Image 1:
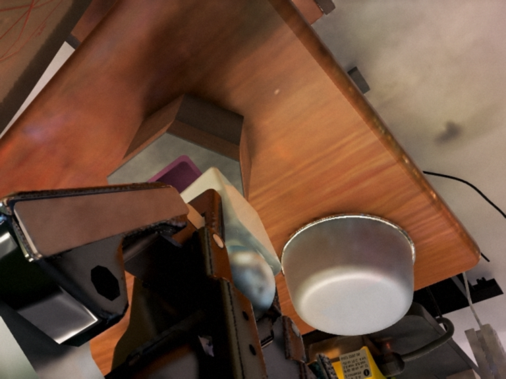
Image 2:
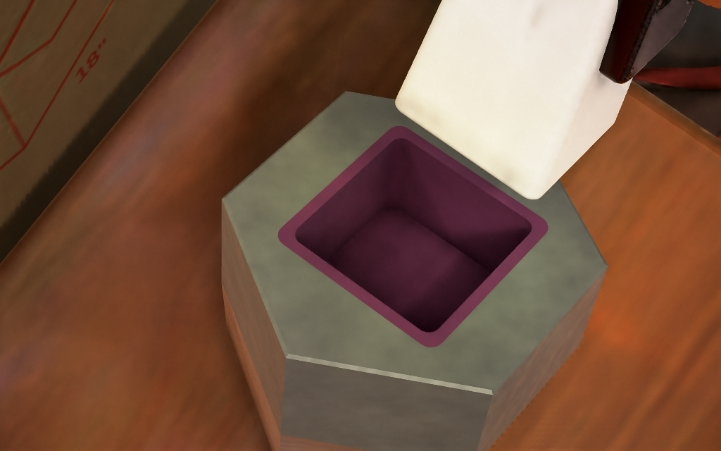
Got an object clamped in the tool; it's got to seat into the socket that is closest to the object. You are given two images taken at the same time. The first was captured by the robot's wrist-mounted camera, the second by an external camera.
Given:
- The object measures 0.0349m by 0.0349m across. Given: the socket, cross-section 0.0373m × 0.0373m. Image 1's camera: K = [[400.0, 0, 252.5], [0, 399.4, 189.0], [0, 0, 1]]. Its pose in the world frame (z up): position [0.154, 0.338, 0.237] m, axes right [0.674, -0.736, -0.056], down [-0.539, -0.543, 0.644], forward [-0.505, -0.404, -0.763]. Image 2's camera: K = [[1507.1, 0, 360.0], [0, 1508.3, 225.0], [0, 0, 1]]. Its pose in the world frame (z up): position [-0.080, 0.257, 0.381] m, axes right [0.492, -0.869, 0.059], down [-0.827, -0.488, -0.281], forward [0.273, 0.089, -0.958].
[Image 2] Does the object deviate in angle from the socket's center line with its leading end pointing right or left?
Left

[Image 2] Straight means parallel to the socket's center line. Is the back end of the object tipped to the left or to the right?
right

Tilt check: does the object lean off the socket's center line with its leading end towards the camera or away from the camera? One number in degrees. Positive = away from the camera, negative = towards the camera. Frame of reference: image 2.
-7

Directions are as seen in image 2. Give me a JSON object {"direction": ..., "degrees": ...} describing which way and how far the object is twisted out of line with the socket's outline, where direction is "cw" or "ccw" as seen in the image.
{"direction": "ccw", "degrees": 2}

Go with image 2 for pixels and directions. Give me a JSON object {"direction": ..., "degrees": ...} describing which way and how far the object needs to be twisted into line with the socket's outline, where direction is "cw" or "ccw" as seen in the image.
{"direction": "cw", "degrees": 2}

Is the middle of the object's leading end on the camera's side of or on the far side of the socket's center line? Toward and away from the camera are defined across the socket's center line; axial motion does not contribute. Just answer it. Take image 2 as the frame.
Far side

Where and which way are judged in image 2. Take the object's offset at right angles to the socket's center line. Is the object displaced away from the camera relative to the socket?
Yes

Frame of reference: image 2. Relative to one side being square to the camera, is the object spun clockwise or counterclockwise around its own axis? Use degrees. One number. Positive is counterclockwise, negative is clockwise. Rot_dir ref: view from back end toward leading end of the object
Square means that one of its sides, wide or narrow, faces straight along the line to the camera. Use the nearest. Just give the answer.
-16

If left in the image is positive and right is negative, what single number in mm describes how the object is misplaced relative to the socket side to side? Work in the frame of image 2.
-13.5 mm
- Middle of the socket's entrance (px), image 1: x=179, y=205
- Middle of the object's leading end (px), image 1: x=209, y=213
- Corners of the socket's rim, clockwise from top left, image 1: x=131, y=199, x=184, y=159, x=227, y=210, x=175, y=247
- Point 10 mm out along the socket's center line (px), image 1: x=177, y=212
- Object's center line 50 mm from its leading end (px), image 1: x=226, y=261
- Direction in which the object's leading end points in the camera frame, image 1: [-0.23, -0.30, 0.93]
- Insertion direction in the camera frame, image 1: [-0.04, -0.36, 0.93]
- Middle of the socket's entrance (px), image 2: x=414, y=230
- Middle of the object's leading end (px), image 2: x=505, y=115
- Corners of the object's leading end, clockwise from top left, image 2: x=388, y=107, x=480, y=32, x=616, y=122, x=533, y=207
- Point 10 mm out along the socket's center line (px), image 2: x=419, y=202
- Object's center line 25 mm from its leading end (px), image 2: x=545, y=22
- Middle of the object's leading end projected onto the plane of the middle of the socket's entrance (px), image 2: x=487, y=193
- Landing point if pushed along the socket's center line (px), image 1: x=212, y=193
